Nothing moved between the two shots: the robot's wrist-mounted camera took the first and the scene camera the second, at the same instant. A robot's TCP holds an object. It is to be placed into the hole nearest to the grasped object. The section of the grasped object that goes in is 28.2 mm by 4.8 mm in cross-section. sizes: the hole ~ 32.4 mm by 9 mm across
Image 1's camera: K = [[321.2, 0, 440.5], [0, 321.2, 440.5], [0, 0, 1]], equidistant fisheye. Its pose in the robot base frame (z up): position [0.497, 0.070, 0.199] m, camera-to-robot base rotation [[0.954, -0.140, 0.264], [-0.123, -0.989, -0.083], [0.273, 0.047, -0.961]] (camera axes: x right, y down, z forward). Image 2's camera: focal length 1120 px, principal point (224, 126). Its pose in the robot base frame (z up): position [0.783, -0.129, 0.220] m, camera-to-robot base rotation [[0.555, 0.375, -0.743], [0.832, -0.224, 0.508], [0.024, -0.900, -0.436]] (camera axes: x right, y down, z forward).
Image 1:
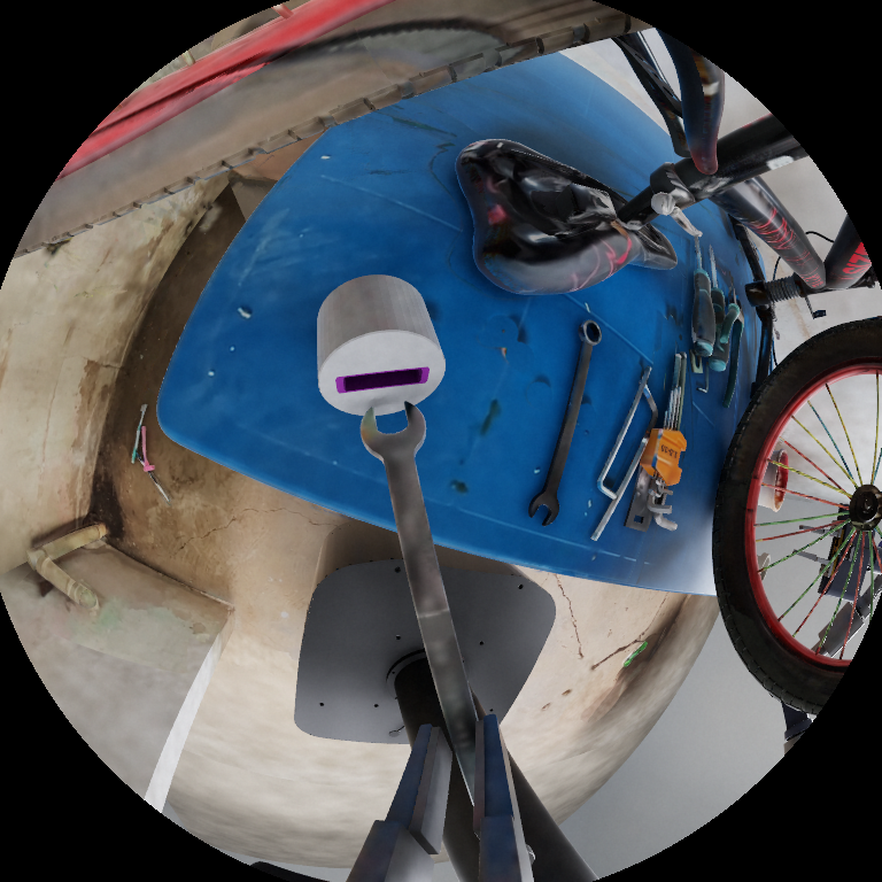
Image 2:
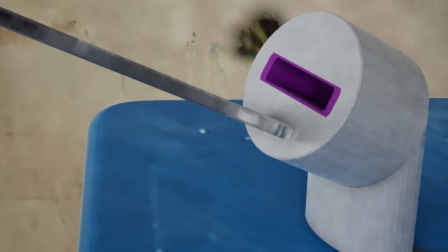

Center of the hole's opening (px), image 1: (383, 379)
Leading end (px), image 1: (388, 405)
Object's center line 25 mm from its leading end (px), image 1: (398, 456)
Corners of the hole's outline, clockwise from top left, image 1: (342, 377), (422, 368), (420, 382), (344, 391)
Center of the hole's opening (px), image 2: (299, 83)
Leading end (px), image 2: (277, 128)
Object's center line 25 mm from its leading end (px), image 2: (224, 106)
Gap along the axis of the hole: 2 mm
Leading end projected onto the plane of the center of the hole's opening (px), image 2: (281, 129)
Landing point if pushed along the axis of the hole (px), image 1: (388, 402)

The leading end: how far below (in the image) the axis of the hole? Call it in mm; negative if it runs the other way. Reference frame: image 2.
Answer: 17

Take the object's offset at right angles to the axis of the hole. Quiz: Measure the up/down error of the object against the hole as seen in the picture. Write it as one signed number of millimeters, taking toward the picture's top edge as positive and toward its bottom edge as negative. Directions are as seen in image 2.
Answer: -17 mm

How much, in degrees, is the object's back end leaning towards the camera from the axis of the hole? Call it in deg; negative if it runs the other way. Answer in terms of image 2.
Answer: -1

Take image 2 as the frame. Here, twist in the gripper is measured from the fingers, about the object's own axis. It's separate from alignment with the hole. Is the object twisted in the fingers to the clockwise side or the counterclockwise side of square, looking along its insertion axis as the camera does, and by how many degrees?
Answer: the clockwise side, 13 degrees

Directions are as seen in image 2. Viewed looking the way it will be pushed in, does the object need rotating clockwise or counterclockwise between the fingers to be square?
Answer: counterclockwise

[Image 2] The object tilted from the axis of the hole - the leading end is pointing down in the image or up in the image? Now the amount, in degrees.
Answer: 1° up

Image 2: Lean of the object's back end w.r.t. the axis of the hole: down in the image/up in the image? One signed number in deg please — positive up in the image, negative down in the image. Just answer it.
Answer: -1

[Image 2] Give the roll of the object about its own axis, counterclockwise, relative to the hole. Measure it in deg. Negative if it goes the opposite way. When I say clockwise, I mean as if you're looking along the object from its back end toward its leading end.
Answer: 6

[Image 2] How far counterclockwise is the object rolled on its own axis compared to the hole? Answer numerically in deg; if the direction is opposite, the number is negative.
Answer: 6

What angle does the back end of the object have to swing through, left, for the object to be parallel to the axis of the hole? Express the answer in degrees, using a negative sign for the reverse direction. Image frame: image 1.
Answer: -1
